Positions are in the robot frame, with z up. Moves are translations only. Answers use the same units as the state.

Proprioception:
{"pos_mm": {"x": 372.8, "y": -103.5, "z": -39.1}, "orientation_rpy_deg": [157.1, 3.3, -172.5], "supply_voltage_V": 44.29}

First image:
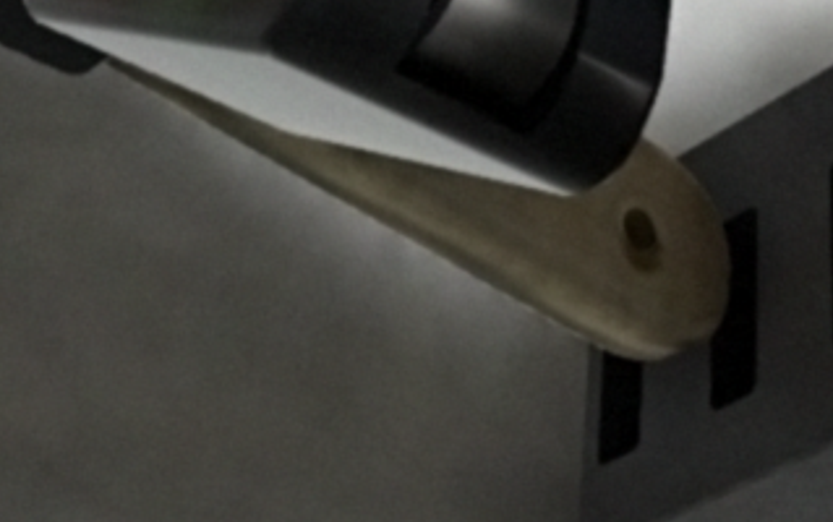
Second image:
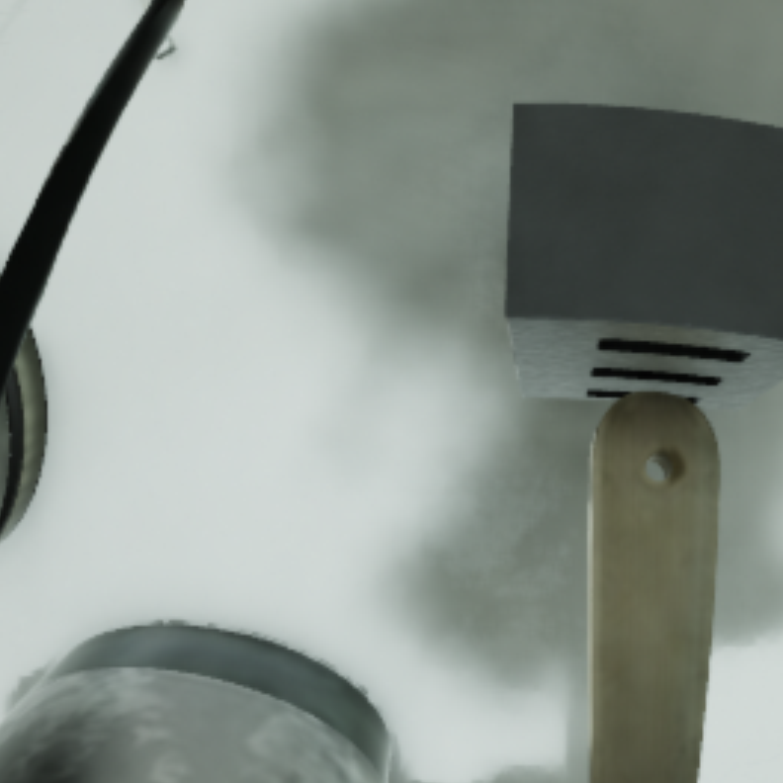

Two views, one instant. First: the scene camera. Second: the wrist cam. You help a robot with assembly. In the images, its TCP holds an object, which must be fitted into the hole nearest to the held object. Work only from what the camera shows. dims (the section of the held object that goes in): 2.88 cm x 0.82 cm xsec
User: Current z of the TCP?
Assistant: -39.1
